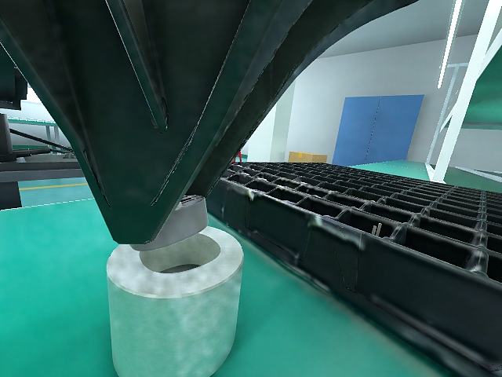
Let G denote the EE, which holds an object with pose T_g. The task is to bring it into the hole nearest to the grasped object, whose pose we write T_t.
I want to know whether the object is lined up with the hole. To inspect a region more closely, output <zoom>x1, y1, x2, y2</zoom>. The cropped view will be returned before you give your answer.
<zoom>30, 100, 250, 320</zoom>
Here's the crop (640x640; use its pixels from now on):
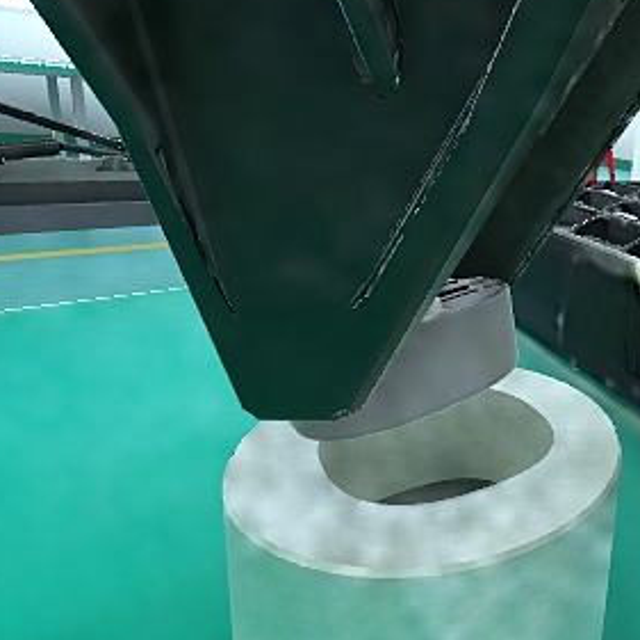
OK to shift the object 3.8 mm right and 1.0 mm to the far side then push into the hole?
No. Tilt the object's upper end 14° right and 8° to the near side, pivoting on its bottom. Then make that move, and push it straight in.
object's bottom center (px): (411, 389)
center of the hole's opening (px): (442, 436)
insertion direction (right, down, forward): [-0.11, 0.97, 0.24]
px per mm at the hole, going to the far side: 4.1
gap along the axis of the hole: 7.4 mm
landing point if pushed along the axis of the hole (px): (410, 442)
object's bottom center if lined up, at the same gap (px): (444, 384)
